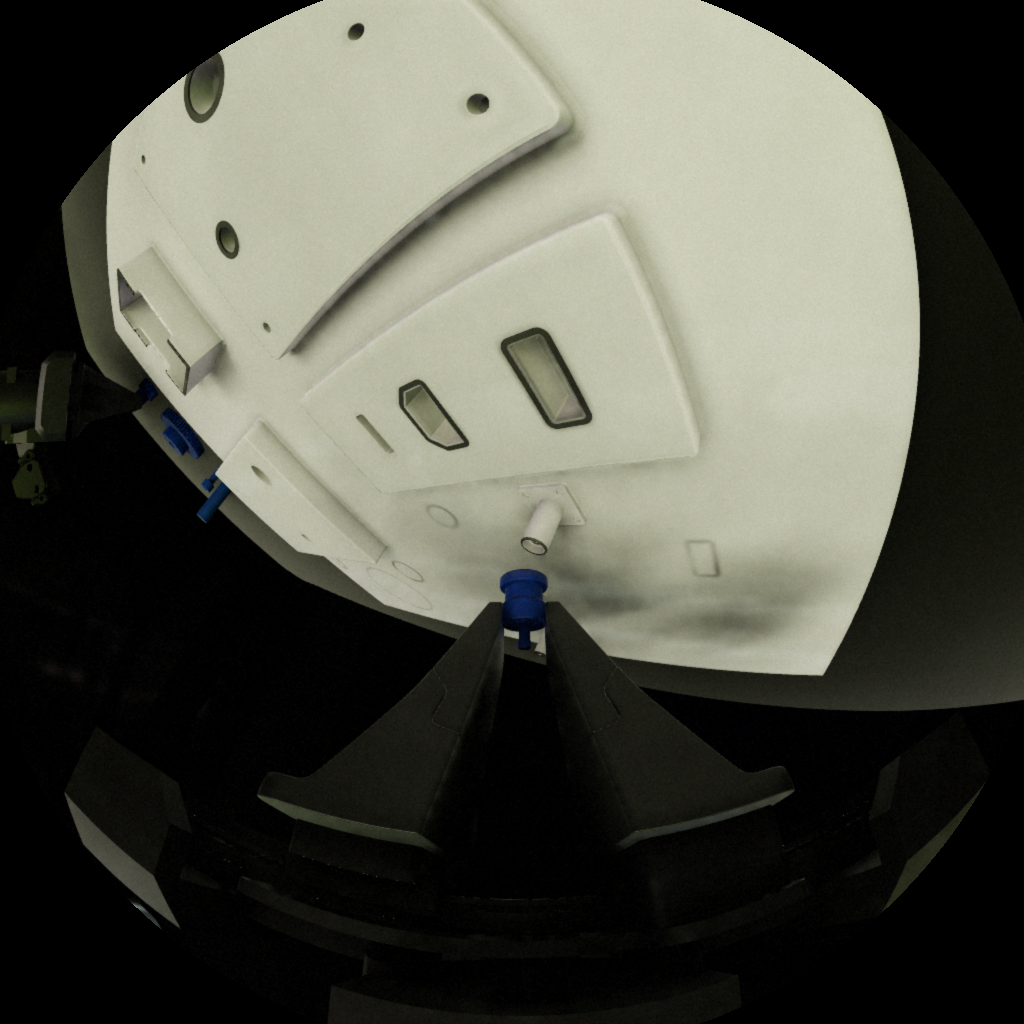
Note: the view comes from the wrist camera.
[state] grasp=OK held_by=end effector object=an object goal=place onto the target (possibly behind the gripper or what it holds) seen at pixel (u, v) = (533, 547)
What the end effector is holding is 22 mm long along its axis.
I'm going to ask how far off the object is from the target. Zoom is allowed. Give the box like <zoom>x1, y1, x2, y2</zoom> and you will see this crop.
<zoom>420, 500, 590, 670</zoom>
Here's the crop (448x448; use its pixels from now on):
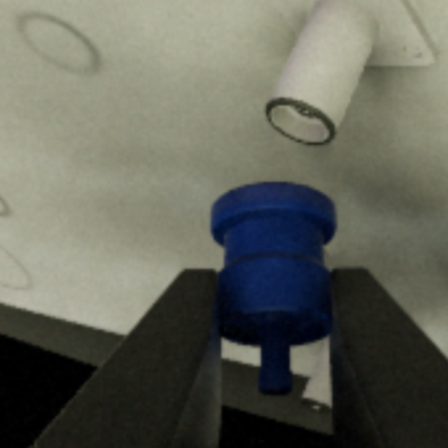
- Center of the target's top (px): [298, 124]
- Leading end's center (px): [273, 208]
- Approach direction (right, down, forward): [0.39, -0.76, 0.52]
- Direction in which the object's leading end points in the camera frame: [0.00, -0.81, 0.59]

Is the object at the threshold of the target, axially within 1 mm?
No
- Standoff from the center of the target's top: 6.8 mm
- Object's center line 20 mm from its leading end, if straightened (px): [202, 363]
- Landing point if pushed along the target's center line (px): [295, 159]

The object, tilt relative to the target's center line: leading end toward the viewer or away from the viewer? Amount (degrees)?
Away, 5°

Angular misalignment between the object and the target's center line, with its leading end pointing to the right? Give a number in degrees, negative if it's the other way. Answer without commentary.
-22

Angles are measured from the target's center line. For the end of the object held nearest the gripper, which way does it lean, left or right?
right

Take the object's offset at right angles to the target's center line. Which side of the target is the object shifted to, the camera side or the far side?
The far side, 8.5 mm.
